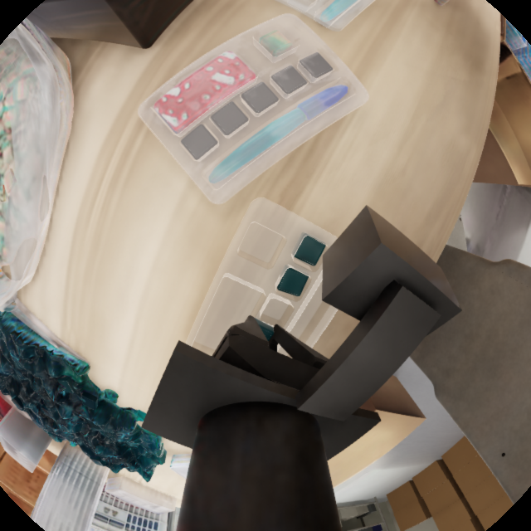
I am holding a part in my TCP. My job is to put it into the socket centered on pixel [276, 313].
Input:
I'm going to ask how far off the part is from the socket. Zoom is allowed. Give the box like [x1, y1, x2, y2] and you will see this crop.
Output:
[190, 260, 310, 380]
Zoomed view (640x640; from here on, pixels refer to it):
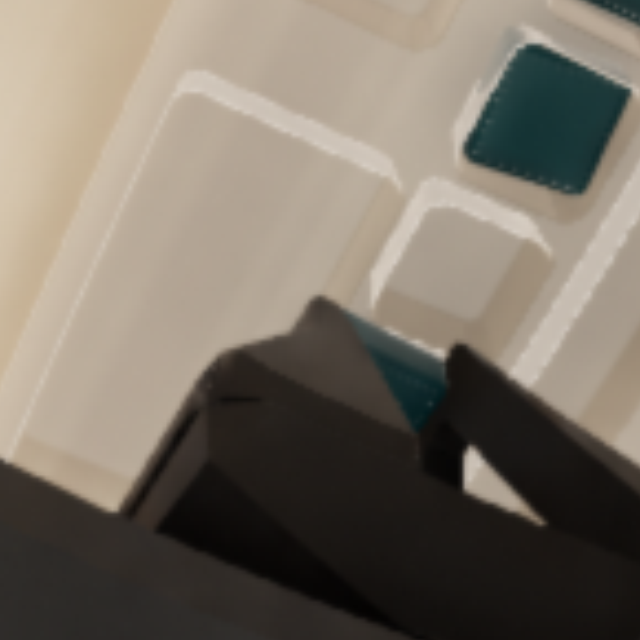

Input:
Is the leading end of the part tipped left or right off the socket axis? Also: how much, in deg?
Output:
5° right

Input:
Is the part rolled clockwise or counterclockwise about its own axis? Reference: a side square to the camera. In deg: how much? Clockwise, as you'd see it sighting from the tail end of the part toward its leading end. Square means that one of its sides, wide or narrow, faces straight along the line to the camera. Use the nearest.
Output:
27° clockwise

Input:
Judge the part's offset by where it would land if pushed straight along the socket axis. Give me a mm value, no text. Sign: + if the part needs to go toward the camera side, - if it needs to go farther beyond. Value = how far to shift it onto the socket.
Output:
10.6

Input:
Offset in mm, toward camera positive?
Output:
-10.6 mm

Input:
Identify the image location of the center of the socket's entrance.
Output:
(461, 288)

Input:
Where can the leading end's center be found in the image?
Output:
(358, 377)

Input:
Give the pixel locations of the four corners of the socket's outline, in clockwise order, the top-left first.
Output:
(432, 196), (562, 253), (488, 372), (361, 321)

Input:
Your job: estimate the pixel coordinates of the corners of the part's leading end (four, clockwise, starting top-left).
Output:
(333, 298), (450, 357), (382, 449), (269, 394)

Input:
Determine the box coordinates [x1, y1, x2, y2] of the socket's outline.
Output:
[361, 196, 562, 372]

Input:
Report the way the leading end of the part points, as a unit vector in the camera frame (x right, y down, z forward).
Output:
[0.00, -0.29, 0.96]

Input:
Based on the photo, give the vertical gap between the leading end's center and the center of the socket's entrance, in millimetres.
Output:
3.6

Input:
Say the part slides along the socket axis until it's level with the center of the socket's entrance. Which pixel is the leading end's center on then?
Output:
(357, 364)
